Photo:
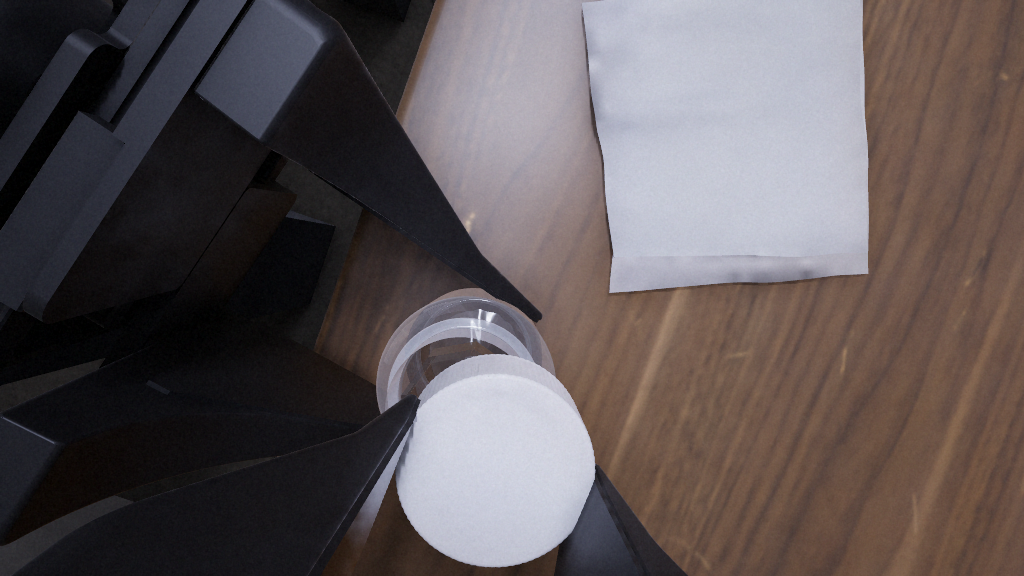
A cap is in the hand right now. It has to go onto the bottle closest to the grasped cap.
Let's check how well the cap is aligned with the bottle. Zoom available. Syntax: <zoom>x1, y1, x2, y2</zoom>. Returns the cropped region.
<zoom>260, 216, 620, 576</zoom>
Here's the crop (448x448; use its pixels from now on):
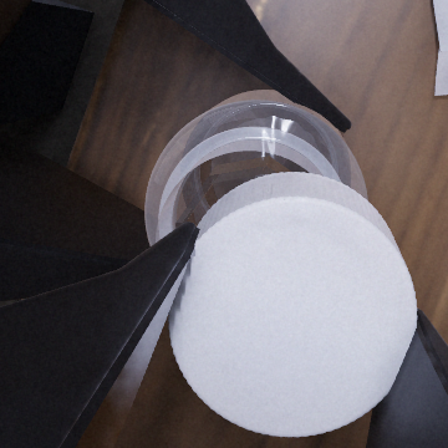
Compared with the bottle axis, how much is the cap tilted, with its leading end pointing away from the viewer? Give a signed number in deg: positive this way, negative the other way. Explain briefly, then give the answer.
Leading end at [292, 278]
10 mm back along its center line: [293, 300]
If it were straight, that would be at [292, 297]
The difference has a component of 2.9 px away from the viewer
At about 6.29 px/mm, that's 2.9 / 6.29 = 0.5 mm
Its tail end leans asin(0.5 / 10) = 3° that way, so its leading end points toward the viewer
Final answer: -3
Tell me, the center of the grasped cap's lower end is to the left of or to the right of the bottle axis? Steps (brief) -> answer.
Leading end at [292, 278], bottle at [250, 240]
Gap along the axis ≈ 3.5 mm
Pushed straight on, it lands at [292, 272]
Its miss has a component of 45.1 px to the right
Scale that way ≈ 5.76 px/mm
Offset = 45.1 / 5.76 = 7.8 mm
Final answer: right
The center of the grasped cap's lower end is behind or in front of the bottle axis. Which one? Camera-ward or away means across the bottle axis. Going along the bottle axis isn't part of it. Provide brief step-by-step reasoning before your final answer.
Leading end at [292, 278], bottle at [250, 240]
Gap along the axis ≈ 3.5 mm
Pushed straight on, it lands at [292, 272]
Its miss has a component of 28.5 px away from the viewer
Scale that way ≈ 5.69 px/mm
Offset = 28.5 / 5.69 = 5.0 mm
Final answer: behind
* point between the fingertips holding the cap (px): [297, 303]
